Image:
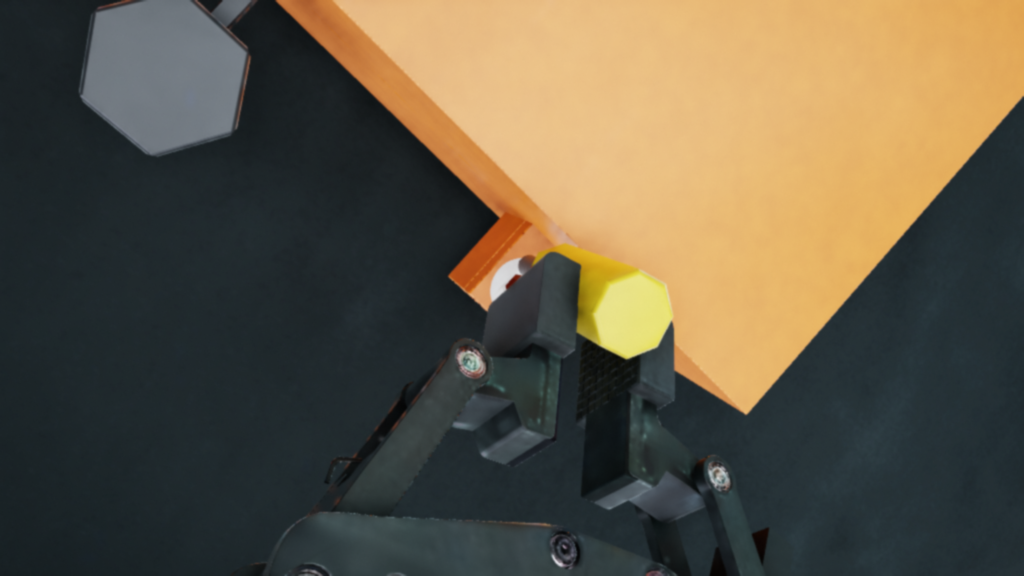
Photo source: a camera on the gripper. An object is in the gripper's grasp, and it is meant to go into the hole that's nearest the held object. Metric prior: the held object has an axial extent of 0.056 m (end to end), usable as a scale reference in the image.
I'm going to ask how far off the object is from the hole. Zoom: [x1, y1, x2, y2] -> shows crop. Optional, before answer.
[440, 190, 590, 340]
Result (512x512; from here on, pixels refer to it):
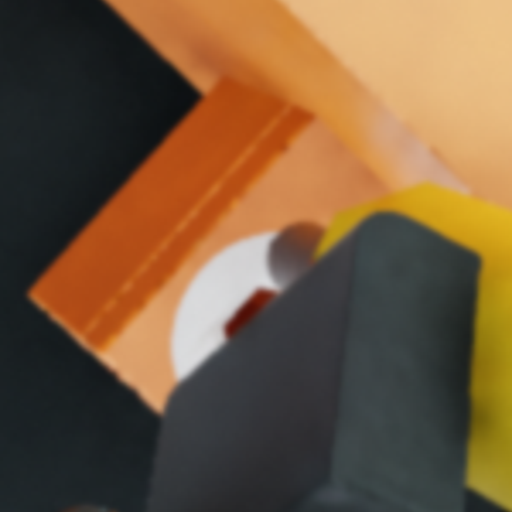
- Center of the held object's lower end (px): (283, 250)
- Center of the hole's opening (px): (275, 339)
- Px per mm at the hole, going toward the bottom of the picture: 14.1
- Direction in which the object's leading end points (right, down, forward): [-0.31, -0.18, 0.93]
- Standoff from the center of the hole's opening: 7.1 mm
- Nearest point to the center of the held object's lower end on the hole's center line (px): (309, 361)

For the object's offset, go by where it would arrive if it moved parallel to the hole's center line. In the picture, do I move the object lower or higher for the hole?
Move it lower in the picture.

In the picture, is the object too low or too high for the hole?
It's too high in the picture.

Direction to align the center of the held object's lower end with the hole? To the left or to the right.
Right

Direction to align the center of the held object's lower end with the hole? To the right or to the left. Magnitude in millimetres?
1.8 mm right

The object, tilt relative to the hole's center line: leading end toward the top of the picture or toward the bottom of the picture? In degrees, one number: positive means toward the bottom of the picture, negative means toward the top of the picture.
2

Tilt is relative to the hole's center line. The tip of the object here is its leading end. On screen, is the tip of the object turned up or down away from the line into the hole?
down
